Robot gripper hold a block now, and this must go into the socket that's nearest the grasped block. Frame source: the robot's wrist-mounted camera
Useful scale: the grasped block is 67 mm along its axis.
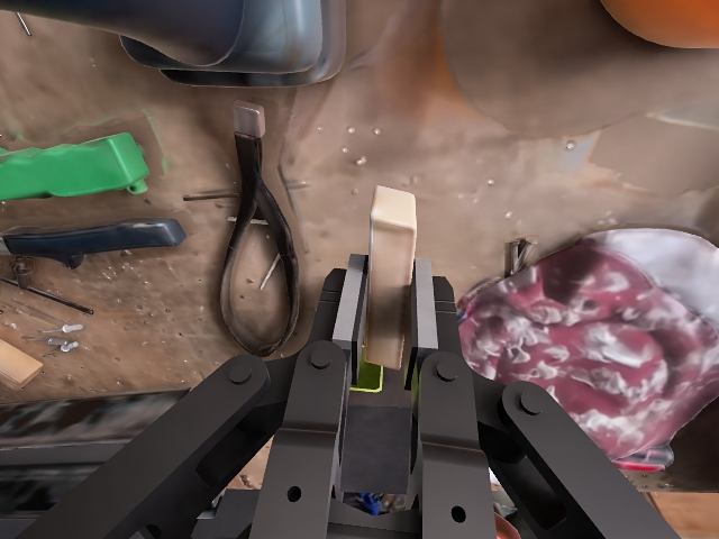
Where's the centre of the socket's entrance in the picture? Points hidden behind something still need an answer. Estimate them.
[358, 365]
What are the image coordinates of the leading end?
[383, 349]
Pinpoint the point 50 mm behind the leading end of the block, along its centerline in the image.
[393, 250]
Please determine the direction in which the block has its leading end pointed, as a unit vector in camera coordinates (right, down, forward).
[-0.02, 0.77, 0.64]
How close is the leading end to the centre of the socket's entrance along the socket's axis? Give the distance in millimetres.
11.2 mm
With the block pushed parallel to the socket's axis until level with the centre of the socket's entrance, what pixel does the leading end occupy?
[385, 369]
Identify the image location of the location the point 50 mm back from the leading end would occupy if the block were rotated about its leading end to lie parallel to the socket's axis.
[371, 237]
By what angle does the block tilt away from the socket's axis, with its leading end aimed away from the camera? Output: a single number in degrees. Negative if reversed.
11.0
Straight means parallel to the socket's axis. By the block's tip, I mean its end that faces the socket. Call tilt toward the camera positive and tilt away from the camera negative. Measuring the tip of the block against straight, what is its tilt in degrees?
-11.0°
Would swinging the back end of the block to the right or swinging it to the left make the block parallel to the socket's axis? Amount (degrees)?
Left, 7.2°
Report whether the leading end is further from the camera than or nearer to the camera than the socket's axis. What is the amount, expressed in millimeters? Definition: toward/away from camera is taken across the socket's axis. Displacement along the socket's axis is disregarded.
Nearer, 4.5 mm
